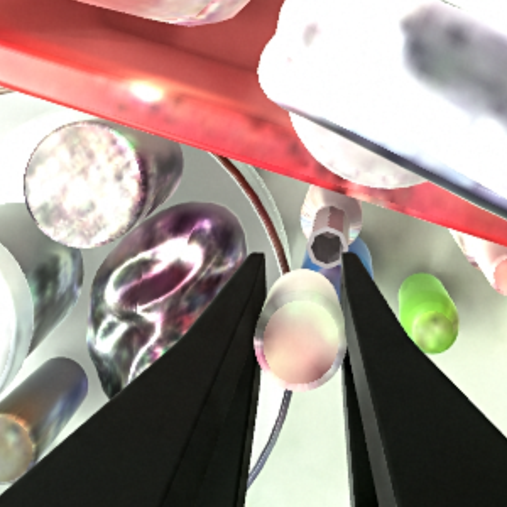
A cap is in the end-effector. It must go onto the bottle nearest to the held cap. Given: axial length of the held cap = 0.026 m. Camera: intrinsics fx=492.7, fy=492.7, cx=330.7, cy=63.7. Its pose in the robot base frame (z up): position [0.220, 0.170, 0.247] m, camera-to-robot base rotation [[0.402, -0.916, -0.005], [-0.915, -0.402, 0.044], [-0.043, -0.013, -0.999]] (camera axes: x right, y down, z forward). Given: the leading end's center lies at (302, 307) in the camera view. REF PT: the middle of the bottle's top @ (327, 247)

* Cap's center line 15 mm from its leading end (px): (301, 325)
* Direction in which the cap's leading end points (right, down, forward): [-0.05, 0.25, 0.97]
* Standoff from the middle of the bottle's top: 35.3 mm
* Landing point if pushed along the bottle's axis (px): (314, 250)
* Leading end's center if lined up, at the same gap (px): (319, 303)
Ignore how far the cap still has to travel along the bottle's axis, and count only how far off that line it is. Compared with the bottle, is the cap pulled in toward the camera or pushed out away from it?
Pushed out
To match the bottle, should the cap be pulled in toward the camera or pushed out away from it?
Pulled in
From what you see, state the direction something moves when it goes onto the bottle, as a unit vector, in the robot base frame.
[0.00, 0.00, -1.00]
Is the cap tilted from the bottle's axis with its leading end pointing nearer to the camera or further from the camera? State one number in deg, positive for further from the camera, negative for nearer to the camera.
14.3
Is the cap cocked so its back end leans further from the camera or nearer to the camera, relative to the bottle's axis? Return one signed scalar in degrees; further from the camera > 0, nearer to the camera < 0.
-14.3
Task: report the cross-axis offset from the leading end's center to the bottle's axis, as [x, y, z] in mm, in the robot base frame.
[2.5, -3.2, 0.0]
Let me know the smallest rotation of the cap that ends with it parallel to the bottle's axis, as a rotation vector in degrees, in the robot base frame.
[1, -14, 0]
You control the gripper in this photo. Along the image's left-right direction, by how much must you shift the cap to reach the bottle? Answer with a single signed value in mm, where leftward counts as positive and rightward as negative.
-3.7 mm
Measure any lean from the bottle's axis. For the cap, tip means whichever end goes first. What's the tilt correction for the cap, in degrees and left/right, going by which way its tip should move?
2.7° right
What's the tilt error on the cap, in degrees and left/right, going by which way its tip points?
2.7° left
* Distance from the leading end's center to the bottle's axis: 4.0 mm
